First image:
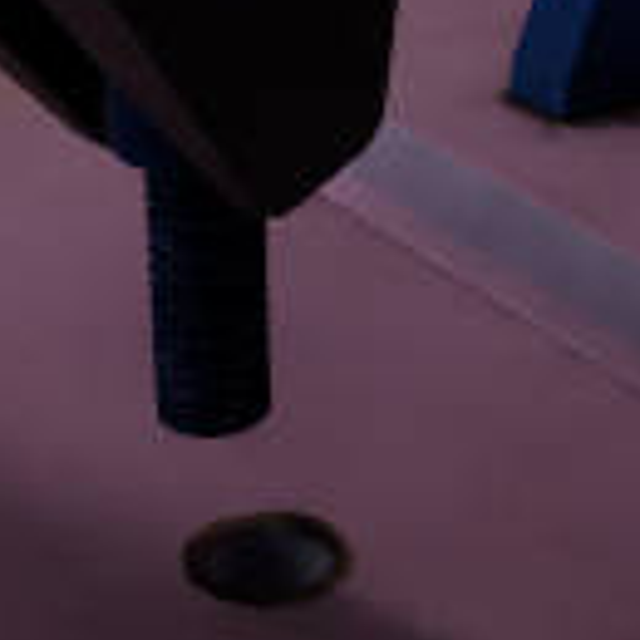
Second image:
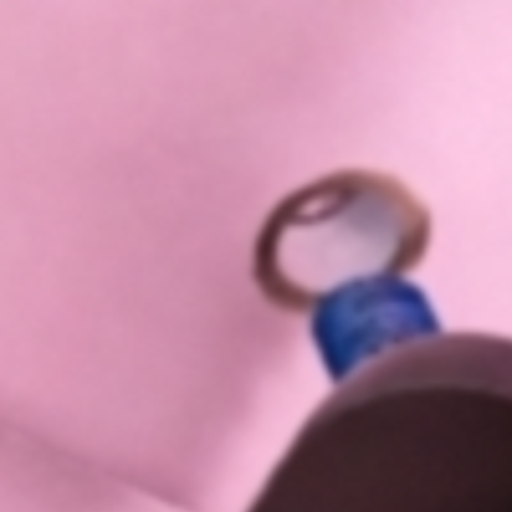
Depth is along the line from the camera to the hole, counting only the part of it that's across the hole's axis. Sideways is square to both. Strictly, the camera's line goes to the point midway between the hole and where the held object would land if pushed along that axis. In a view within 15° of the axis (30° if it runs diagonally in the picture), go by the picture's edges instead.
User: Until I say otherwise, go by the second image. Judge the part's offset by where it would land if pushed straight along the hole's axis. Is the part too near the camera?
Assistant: Yes

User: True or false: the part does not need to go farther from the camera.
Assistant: False
